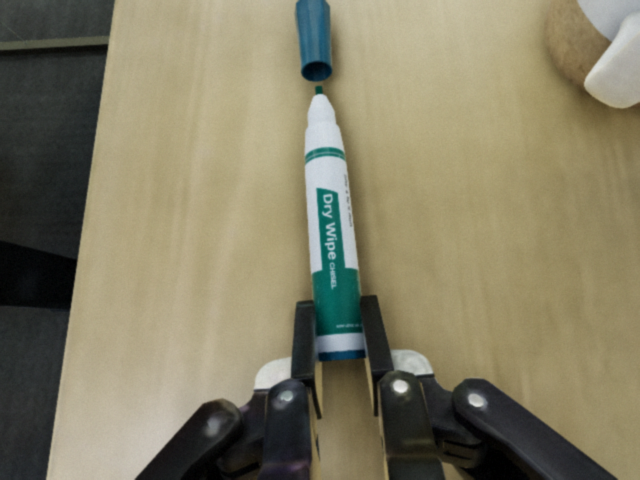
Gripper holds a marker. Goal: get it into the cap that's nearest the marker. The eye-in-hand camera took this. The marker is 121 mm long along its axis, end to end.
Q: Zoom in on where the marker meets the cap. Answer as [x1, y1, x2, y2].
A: [260, 60, 360, 160]
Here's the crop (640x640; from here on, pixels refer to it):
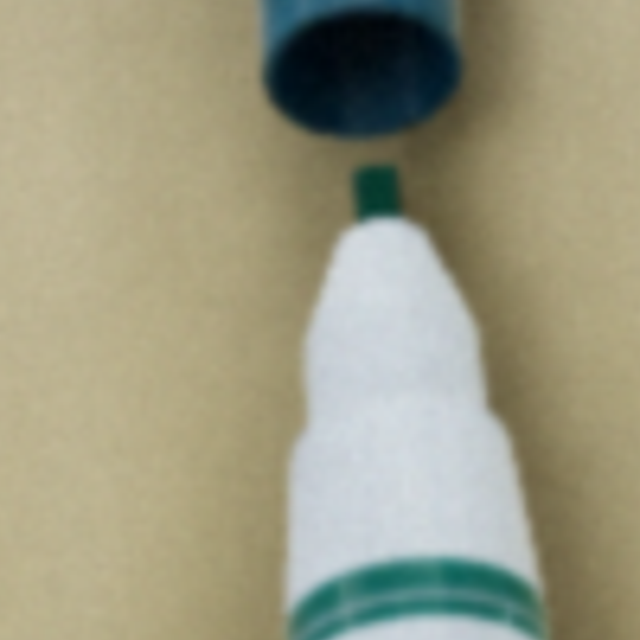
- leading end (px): x=375, y=167
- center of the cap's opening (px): x=363, y=74
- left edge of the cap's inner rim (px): x=272, y=82
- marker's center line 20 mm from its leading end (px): x=396, y=406
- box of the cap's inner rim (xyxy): [272, 11, 452, 133]
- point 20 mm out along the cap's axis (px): x=381, y=320
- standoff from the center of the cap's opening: 6.2 mm
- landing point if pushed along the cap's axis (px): x=370, y=93
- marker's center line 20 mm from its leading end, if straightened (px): x=394, y=415
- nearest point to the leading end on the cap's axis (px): x=368, y=149
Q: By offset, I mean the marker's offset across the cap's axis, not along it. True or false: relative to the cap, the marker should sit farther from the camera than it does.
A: False
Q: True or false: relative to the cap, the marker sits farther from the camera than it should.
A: True
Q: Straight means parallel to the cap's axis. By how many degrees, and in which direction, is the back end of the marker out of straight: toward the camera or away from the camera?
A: 3°, toward the camera
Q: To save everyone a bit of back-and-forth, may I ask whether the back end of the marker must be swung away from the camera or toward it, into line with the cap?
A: Away
